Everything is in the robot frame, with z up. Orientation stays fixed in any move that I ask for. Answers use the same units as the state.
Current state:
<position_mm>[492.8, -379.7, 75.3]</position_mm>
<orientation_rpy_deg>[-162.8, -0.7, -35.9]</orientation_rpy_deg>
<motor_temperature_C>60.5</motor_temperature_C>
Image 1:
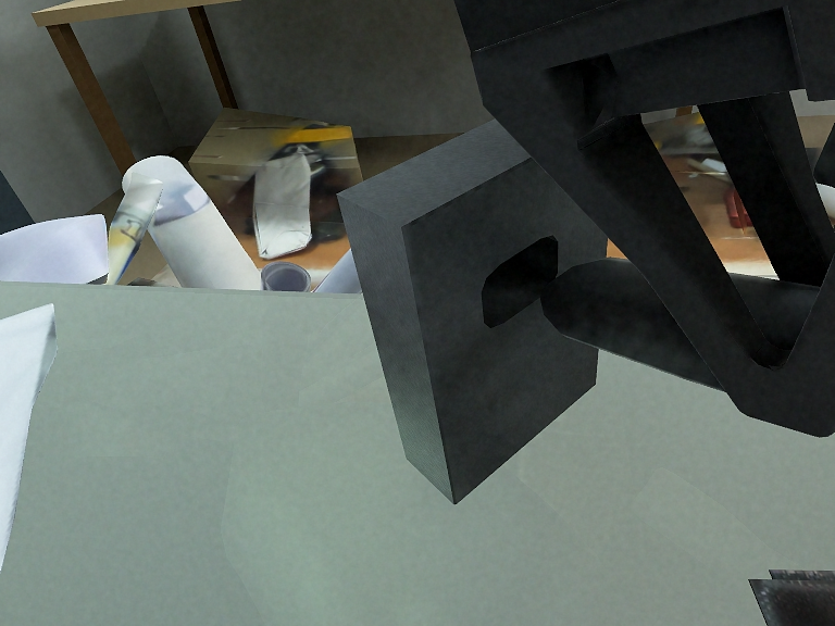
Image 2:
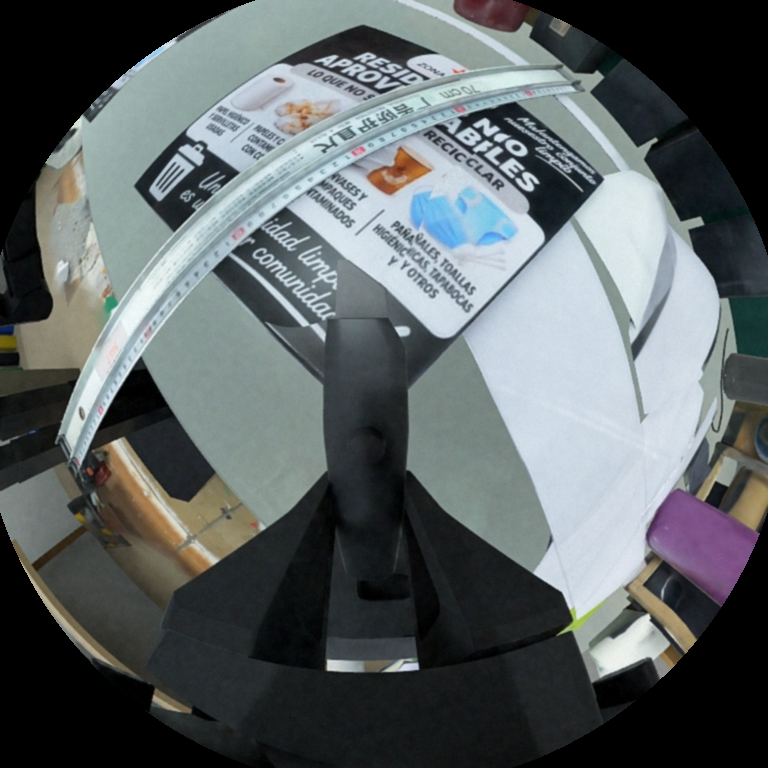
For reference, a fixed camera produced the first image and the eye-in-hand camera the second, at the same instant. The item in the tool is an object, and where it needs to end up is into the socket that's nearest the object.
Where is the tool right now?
[492.8, -379.7, 75.3]
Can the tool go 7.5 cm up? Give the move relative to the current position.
[0.0, 0.0, 75.0]
